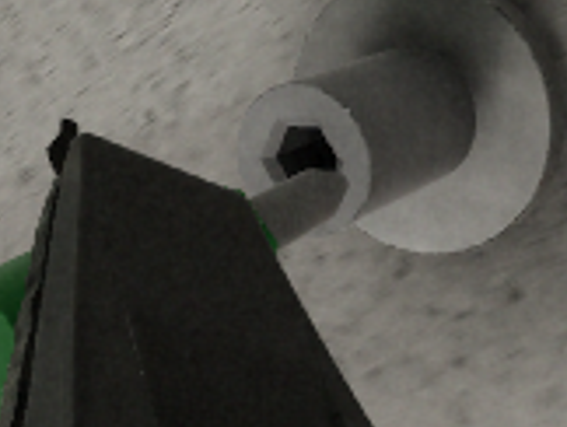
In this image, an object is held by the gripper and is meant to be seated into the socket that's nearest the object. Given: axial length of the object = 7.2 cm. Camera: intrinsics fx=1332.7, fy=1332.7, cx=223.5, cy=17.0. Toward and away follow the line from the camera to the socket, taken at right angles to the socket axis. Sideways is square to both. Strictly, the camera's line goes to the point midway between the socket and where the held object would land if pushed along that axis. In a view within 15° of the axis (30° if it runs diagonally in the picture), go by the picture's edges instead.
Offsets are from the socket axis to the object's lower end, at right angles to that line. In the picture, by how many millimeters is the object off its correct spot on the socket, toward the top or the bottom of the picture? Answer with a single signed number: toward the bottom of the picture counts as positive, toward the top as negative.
+5 mm
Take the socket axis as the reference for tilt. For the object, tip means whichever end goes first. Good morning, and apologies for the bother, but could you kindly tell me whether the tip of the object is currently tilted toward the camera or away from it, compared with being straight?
Away
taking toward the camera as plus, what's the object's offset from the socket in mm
+10 mm
